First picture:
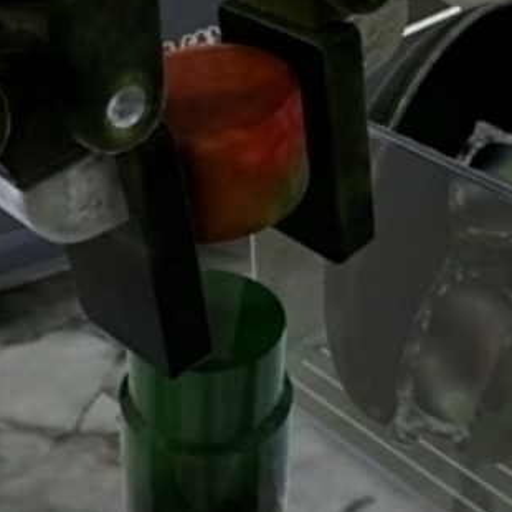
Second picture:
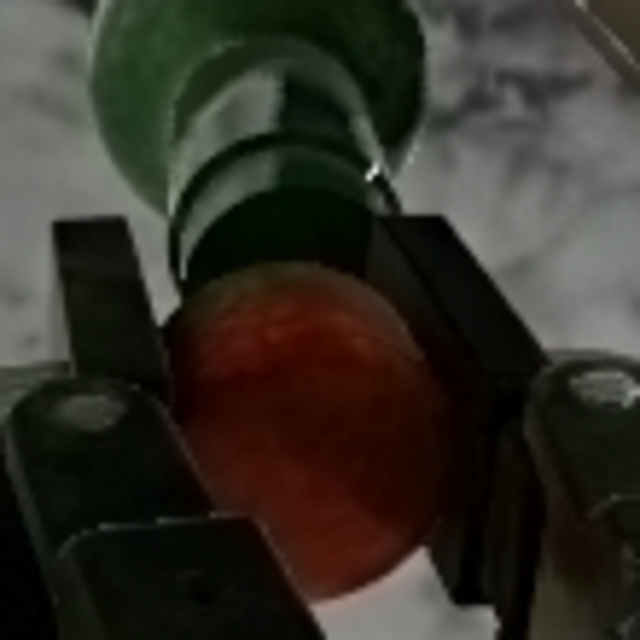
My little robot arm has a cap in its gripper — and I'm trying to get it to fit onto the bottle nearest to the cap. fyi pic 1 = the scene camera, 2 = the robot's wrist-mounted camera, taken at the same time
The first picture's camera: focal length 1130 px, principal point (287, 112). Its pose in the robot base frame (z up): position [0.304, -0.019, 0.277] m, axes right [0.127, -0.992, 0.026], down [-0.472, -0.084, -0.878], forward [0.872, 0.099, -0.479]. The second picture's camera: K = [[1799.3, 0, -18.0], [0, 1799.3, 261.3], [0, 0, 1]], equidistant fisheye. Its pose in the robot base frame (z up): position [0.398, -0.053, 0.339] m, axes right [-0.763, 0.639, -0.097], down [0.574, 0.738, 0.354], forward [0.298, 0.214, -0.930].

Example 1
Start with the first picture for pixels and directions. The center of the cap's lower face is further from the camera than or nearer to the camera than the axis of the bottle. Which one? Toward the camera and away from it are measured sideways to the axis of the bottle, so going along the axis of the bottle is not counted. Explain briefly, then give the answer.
The first picture: leading end at (214, 185), bottle at (206, 318)
The second picture: leading end at (276, 395), bottle at (296, 294)
Let g be the gap along the axis, d the offset away from the first picture's camera, and s the offset to the right in the first picture
s ≈ 1.3 mm
In the first picture it looks 17.7 mm out along the axis: 0.78 g + 0.63 d = 17.7
In the second picture it looks -3.2 mm across the axis (right is positive): -0.79 d - 0.62 s = -3.2
Solving: g = 20.2 mm, d = 3.0 mm
Answer: Further
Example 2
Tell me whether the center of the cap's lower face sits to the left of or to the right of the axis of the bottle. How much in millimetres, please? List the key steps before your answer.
Leading end at (214, 185), bottle at (206, 318)
Gap along the axis ≈ 20.3 mm
Pushed straight on, it lands at (215, 304)
Its miss has a component of 9.4 px to the right
Scale that way ≈ 7.0 px/mm
Offset = 9.4 / 7.0 = 1.3 mm
Answer: Right, 1.3 mm
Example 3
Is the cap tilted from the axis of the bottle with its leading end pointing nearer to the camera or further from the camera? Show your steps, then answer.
If it were straight, the cap would be seen about 58° from end-on
It's seen about 54° from end-on
Its back end leans 58 - 54 = 4° nearer to the camera, so its leading end points further from the camera
Answer: Further
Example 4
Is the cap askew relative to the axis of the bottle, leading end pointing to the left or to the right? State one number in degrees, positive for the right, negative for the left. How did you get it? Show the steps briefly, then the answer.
Leading end at (214, 185)
10 mm back along its center line: (204, 123)
If it were straight, that would be at (214, 120)
The difference has a component of 10.1 px to the left
At about 7.63 px/mm, that's 10.1 / 7.63 = 1.3 mm
Its back end leans asin(1.3 / 10) = 7° that way, so its leading end points to the right
Answer: 7
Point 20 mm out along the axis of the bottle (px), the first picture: (205, 199)
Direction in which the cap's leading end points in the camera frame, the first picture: [0.10, 0.84, 0.54]
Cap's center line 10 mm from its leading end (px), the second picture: (298, 449)
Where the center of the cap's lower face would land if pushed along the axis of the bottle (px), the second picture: (265, 308)
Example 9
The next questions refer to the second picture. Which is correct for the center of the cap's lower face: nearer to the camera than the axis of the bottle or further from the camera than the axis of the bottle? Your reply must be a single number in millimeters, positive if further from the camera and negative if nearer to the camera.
0.9
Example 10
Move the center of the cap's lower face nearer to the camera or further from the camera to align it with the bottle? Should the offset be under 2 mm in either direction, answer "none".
none
